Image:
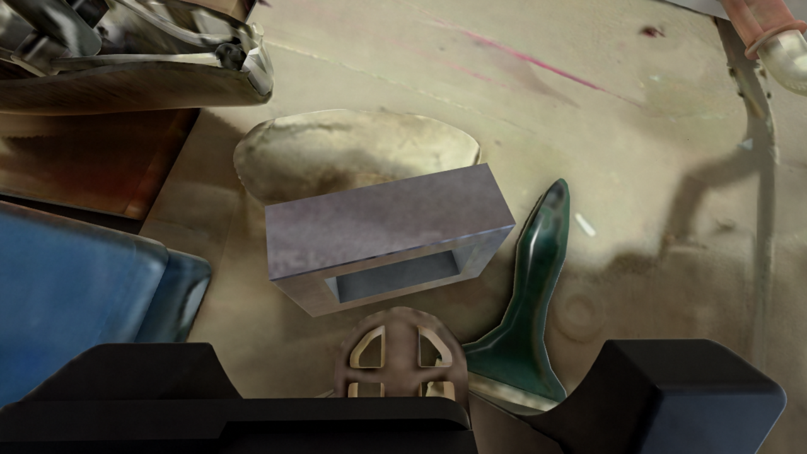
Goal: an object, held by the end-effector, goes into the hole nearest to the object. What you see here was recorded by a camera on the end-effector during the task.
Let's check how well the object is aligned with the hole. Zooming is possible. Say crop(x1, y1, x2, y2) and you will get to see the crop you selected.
crop(250, 144, 560, 454)
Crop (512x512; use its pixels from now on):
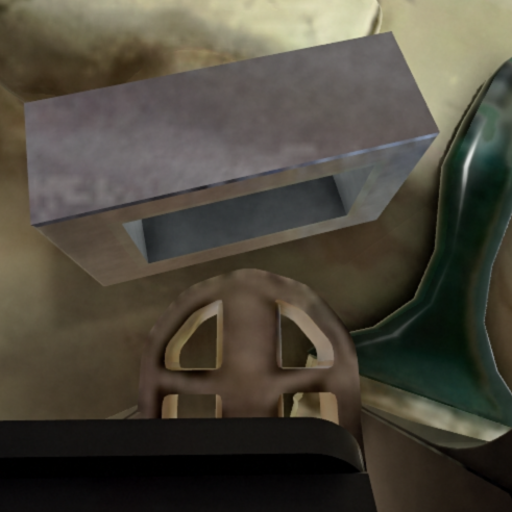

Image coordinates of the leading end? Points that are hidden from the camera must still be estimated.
[248, 277]

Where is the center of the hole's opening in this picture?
[251, 218]

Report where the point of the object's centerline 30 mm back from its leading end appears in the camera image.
[248, 382]

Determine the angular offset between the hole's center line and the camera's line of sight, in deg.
72°

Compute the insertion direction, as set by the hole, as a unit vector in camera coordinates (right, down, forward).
[-0.25, -0.86, 0.45]

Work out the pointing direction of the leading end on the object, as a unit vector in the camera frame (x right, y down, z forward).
[-0.01, -0.91, 0.41]

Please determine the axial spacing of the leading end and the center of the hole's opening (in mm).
7.5 mm

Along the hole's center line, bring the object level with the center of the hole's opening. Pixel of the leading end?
[242, 254]

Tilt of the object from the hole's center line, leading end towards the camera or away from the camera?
towards

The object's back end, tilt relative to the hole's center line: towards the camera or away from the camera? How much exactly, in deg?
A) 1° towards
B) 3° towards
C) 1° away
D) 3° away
D

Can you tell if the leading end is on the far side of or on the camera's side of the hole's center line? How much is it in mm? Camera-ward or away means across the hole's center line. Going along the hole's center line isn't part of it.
far side, 34.3 mm

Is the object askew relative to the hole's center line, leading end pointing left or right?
right

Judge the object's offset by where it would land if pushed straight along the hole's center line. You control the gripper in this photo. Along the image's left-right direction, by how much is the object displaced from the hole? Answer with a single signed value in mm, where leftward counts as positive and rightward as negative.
+5.0 mm

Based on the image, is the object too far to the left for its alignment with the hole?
Yes
